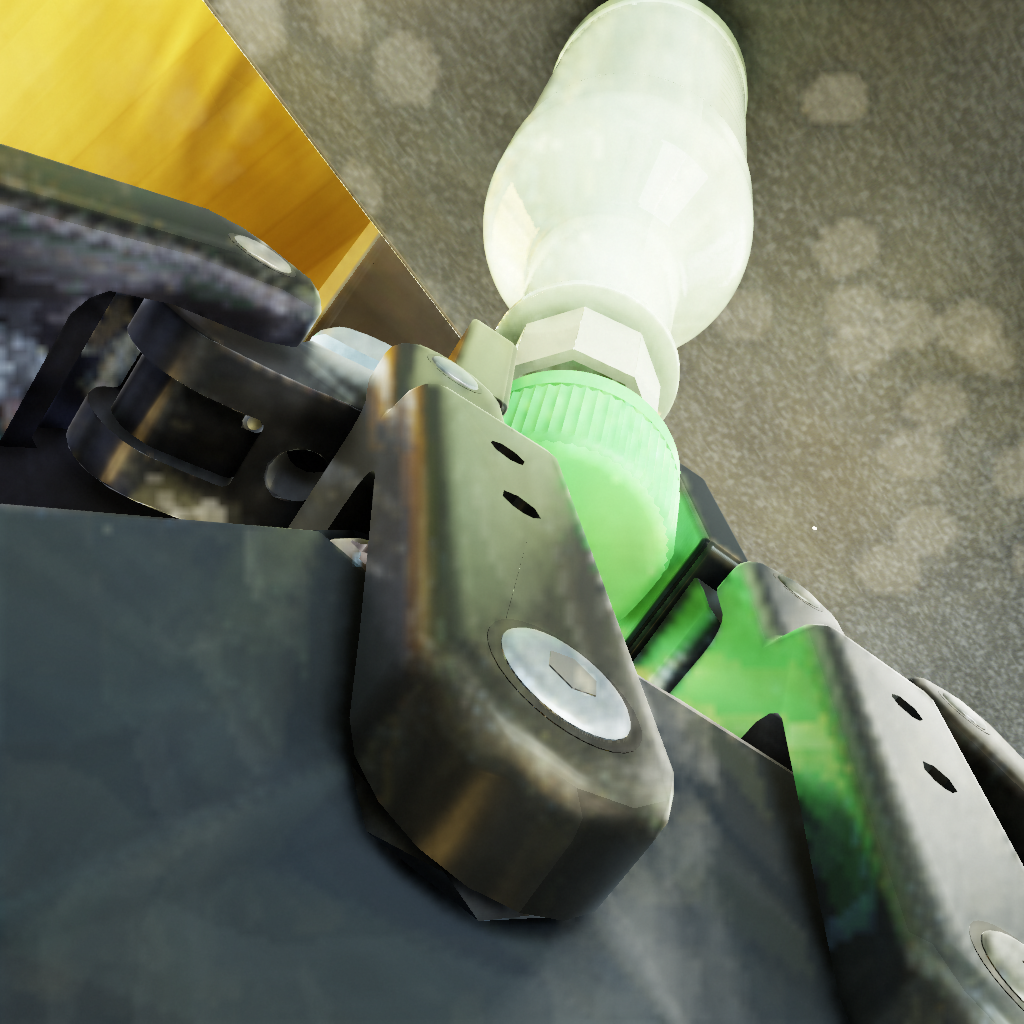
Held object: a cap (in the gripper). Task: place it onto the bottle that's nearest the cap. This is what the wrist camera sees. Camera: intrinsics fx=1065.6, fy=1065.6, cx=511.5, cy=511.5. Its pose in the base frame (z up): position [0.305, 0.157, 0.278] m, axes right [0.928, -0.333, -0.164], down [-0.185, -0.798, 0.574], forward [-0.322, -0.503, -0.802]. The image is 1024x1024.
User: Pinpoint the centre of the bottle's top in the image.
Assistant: (569, 425)

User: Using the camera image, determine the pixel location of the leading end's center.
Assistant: (568, 470)

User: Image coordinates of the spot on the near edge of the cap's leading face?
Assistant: (591, 372)

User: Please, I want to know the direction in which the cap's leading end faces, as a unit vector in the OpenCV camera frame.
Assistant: [0.17, -0.54, 0.83]

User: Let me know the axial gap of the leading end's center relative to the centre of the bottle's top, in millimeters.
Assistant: 10 mm

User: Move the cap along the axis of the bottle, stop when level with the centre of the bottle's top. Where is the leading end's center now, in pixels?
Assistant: (577, 427)

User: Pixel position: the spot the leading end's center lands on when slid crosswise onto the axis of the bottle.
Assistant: (559, 468)

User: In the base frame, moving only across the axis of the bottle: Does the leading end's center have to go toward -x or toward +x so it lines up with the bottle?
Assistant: -x

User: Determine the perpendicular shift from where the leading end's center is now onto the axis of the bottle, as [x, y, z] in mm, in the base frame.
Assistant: [-0.9, 0.5, 0.0]

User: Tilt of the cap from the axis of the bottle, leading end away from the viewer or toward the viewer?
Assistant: Away

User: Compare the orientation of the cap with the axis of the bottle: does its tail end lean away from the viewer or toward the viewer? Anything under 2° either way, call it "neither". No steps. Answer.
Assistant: Toward

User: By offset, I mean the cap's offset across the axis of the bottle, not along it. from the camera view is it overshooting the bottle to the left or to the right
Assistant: to the right

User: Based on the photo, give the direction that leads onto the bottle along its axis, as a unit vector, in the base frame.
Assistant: [0.00, 0.00, -1.00]

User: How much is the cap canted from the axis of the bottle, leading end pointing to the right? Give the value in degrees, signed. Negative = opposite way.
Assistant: 1

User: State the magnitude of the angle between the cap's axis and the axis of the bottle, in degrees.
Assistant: 3°
